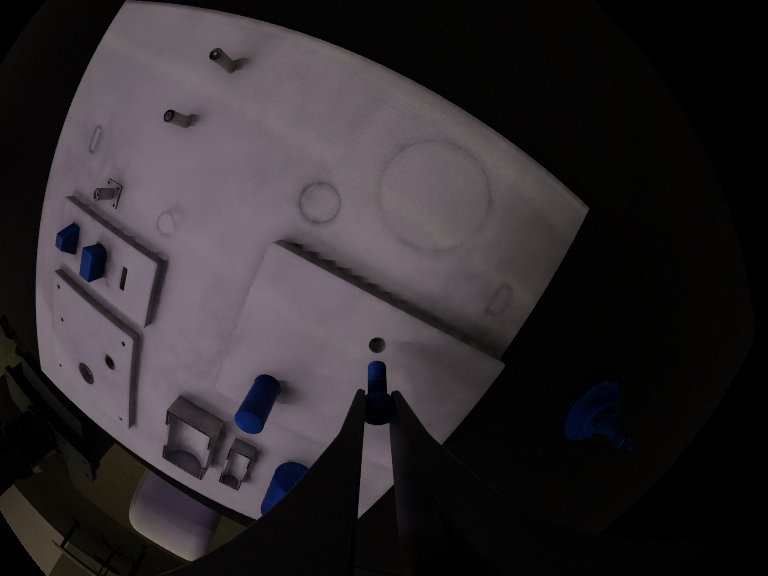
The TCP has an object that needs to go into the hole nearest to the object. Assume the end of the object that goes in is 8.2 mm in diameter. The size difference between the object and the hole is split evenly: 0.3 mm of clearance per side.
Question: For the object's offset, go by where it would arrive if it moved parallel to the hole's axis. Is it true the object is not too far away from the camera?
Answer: Yes
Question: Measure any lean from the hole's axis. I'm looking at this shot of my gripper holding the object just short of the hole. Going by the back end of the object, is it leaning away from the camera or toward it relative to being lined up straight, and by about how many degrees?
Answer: Away from the camera, 15°
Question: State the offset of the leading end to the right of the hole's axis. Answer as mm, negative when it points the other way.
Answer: -1
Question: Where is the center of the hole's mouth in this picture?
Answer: (377, 345)
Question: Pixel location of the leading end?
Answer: (376, 366)
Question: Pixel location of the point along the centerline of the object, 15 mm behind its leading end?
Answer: (377, 391)
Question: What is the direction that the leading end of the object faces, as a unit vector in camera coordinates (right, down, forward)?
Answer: [-0.02, -0.50, 0.86]
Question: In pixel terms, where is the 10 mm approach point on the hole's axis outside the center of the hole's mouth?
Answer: (377, 354)
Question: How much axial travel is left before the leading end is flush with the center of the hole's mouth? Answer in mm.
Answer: 28 mm
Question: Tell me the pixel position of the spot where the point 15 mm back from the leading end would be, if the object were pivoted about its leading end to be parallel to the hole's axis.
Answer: (377, 384)
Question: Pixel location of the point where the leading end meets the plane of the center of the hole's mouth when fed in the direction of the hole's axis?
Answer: (376, 339)
